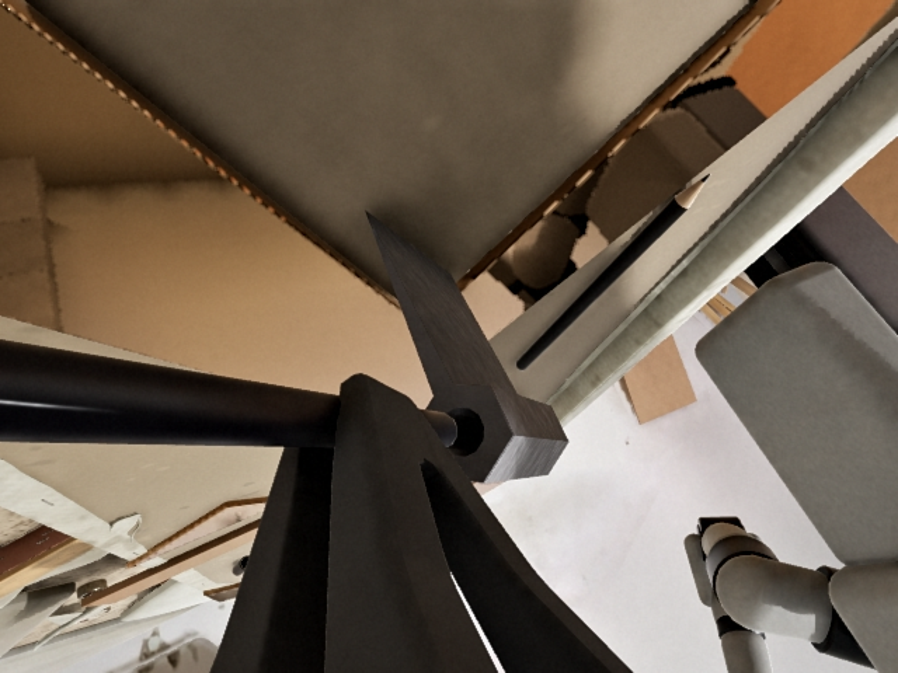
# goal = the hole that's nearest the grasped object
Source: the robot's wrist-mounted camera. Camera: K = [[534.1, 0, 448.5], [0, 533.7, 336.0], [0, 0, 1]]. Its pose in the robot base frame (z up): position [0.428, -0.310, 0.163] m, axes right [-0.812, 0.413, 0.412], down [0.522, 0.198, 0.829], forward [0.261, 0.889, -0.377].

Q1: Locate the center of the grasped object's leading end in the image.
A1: (443, 431)
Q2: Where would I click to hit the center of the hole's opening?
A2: (461, 431)
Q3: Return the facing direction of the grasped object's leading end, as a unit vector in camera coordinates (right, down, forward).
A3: [0.41, 0.20, 0.89]
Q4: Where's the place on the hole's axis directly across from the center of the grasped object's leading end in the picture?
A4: (431, 428)
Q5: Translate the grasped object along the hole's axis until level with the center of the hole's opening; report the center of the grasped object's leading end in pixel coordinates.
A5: (472, 434)
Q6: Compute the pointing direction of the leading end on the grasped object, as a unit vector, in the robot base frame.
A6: [0.00, 1.00, 0.00]
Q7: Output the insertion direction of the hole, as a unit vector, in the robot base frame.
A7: [0.00, 1.00, 0.00]
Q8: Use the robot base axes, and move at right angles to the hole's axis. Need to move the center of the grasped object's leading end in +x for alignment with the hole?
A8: yes
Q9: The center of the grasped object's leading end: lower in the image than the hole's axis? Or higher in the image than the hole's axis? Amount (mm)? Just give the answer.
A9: 0.3 mm lower
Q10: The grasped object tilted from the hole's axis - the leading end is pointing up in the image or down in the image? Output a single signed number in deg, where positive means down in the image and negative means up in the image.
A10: 0
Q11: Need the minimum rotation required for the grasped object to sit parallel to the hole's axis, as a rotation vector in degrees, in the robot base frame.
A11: [0, 0, 0]
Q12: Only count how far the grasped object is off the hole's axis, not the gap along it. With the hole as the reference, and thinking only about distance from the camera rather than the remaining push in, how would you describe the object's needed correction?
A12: Further from the camera
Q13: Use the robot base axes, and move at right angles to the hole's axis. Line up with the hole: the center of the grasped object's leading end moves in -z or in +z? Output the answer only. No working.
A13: -z
